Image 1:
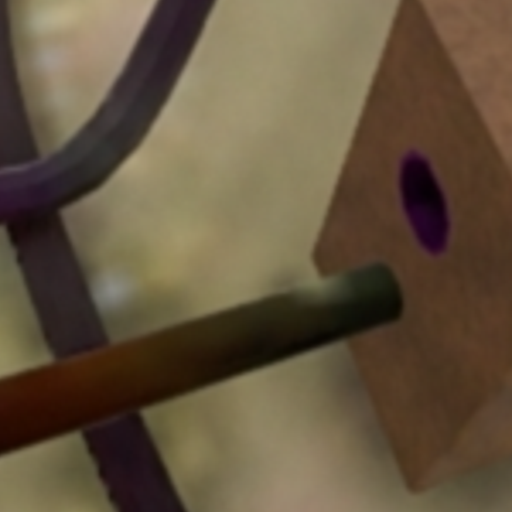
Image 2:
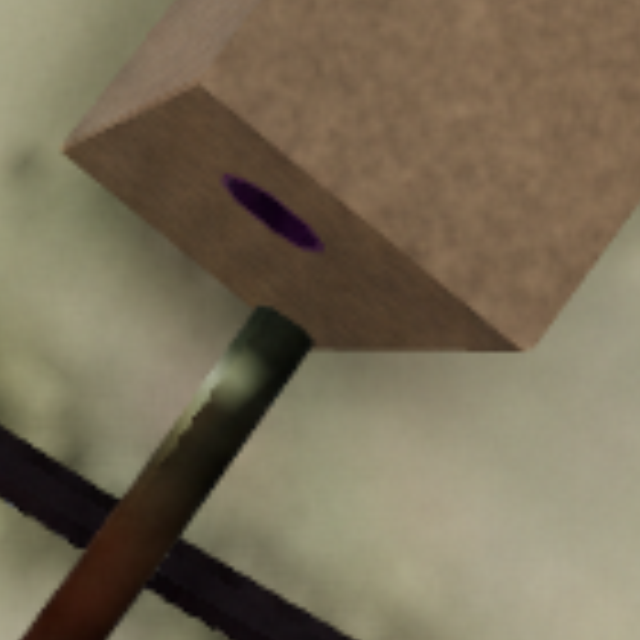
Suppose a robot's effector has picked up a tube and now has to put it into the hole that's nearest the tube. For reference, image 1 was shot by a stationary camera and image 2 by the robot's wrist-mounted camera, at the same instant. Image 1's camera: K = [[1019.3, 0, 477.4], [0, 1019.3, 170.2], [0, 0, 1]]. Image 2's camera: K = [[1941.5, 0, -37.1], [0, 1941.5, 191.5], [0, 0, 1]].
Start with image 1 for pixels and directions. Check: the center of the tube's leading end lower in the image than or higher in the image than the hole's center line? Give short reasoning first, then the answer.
Leading end at (390, 290), hole at (423, 203)
Gap along the axis ≈ 5.4 mm
Pushed straight in, it lands at (448, 273)
Its miss has a component of 74.8 px down in the image
Scale that way ≈ 12.0 px/mm
Offset = 74.8 / 12.0 = 6.2 mm
Answer: Lower
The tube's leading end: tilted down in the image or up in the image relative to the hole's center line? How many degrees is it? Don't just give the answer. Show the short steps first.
Leading end at (390, 290)
20 mm back along its center line: (137, 364)
If it were straight, that would be at (137, 365)
The difference has a component of 1.2 px up in the image
At about 14.11 px/mm, that's 1.2 / 14.11 = 0.1 mm
Its tail end leans asin(0.1 / 20) = 0° that way
Answer: 0 degrees
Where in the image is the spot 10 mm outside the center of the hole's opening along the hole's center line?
(311, 231)
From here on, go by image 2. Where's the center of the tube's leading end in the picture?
(287, 323)
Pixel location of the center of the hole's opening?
(272, 213)
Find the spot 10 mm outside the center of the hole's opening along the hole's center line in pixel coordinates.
(191, 320)
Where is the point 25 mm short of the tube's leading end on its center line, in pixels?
(83, 594)
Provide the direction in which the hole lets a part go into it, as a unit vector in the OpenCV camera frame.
[0.61, -0.77, 0.16]
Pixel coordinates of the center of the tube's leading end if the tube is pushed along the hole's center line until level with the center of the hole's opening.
(329, 267)
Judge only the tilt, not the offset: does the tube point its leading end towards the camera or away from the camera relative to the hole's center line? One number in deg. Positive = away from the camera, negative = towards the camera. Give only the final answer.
0
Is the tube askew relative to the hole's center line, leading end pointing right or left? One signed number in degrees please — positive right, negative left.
0
